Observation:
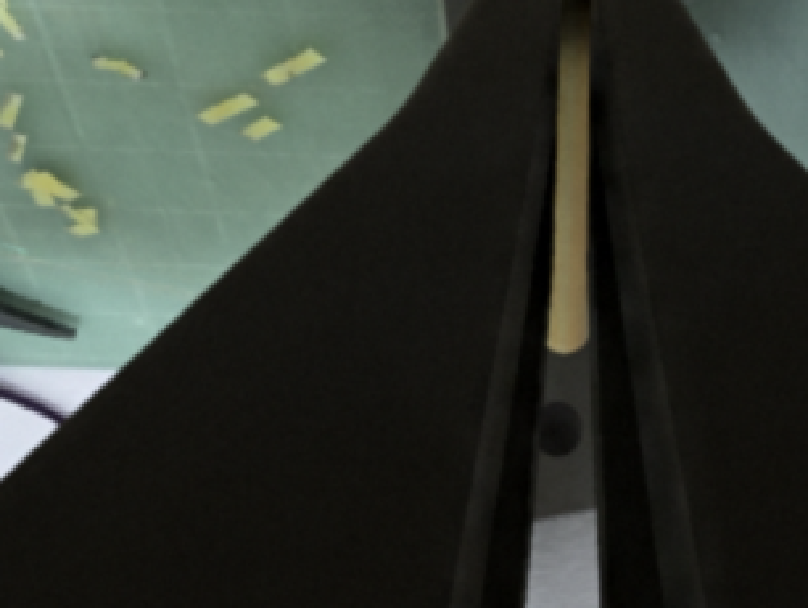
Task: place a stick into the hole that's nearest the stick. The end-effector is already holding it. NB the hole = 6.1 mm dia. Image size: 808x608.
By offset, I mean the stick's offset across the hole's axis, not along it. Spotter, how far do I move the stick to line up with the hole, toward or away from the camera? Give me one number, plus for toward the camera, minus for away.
-1.9 mm
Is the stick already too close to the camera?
Yes
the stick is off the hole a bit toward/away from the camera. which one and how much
toward, 1.9 mm
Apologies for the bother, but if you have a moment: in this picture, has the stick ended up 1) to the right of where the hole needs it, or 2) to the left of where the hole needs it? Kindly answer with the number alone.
1
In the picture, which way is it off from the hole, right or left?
right
